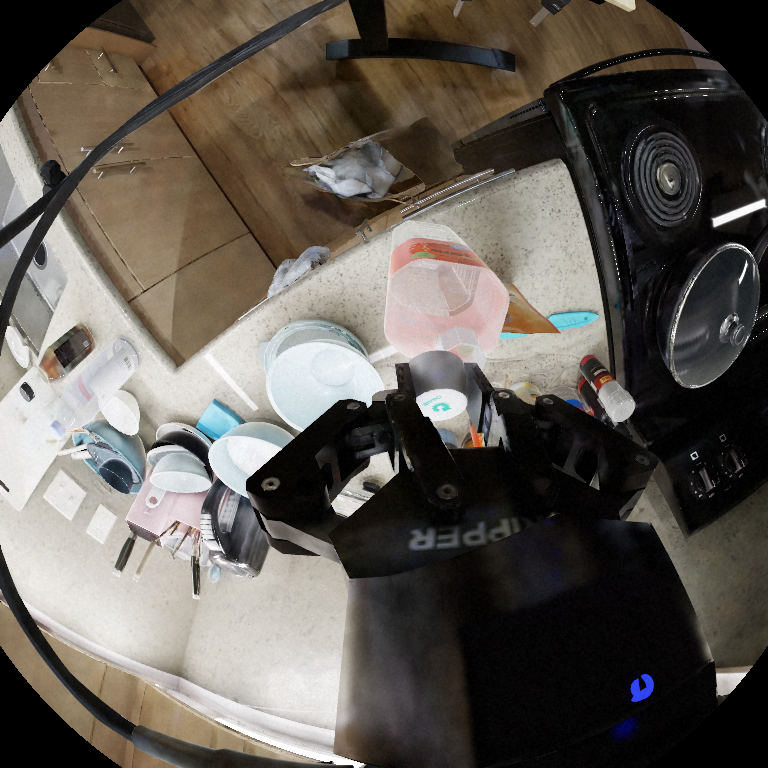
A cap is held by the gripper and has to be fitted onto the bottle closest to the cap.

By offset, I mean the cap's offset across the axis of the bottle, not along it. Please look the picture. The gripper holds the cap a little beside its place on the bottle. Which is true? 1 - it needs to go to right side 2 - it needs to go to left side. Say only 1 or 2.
1

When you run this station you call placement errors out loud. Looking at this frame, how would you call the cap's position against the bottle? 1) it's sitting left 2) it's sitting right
1

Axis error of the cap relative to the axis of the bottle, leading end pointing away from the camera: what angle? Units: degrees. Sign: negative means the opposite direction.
-16

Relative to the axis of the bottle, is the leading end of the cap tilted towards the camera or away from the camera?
Towards
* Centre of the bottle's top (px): (462, 363)
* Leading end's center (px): (434, 370)
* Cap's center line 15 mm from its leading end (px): (437, 392)
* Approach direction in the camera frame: [0.03, -0.59, 0.80]
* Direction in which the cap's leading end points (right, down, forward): [-0.01, -0.79, 0.61]
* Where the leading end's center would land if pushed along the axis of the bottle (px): (433, 365)
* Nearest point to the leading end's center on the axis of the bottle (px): (464, 368)
